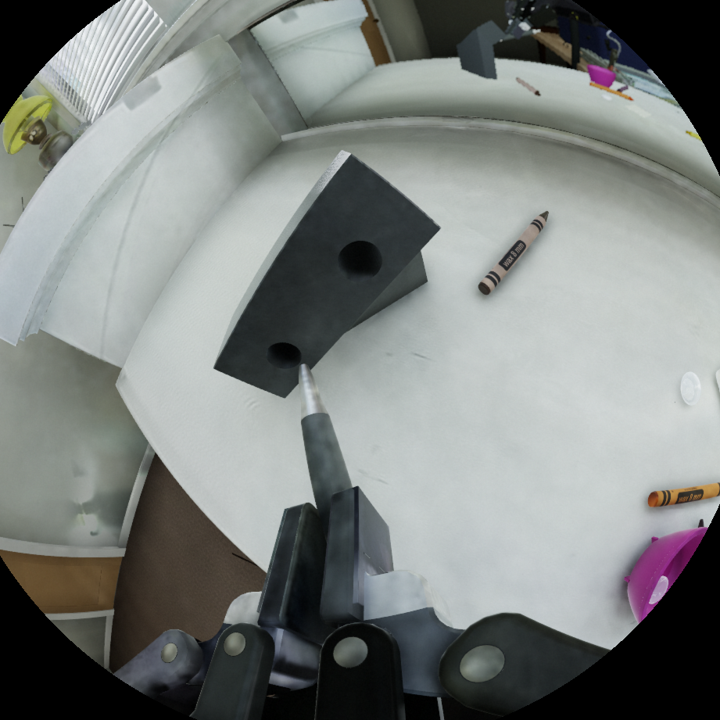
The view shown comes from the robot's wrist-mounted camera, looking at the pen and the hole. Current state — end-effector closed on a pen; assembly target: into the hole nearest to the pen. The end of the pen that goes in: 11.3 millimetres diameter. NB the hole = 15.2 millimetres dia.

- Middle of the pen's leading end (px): [303, 366]
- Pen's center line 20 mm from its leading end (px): [313, 410]
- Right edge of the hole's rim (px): [301, 357]
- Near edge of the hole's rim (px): [284, 342]
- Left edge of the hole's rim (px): [266, 354]
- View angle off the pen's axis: 52 degrees
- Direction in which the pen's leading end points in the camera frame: [-0.26, -0.72, 0.65]
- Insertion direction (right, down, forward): [-0.08, -0.64, 0.76]
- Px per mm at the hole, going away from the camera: 1.7
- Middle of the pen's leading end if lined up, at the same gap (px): [281, 373]
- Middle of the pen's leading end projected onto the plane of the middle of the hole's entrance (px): [304, 349]
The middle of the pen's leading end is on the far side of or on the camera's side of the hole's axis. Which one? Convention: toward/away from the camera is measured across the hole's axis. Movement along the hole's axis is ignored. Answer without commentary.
Camera's side
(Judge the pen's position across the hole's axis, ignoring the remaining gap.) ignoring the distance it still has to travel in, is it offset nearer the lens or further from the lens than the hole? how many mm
nearer the lens, 4.9 mm
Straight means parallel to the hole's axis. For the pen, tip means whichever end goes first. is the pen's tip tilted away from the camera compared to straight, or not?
no
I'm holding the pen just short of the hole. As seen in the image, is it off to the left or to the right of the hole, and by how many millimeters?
To the right, 8.3 mm
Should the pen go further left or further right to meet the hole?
left
